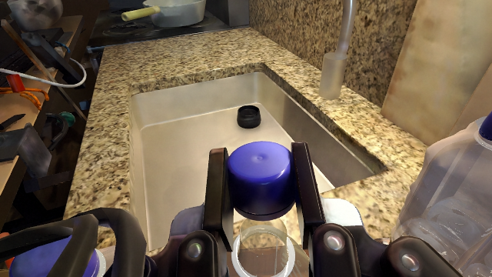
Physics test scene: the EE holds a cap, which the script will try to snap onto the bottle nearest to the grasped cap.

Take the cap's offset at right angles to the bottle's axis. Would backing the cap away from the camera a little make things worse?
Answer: Yes
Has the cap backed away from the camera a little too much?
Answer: Yes
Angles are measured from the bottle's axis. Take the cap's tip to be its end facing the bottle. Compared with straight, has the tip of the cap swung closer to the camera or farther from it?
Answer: closer
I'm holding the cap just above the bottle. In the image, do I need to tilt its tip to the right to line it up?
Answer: No
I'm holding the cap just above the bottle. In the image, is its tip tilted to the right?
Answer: Yes
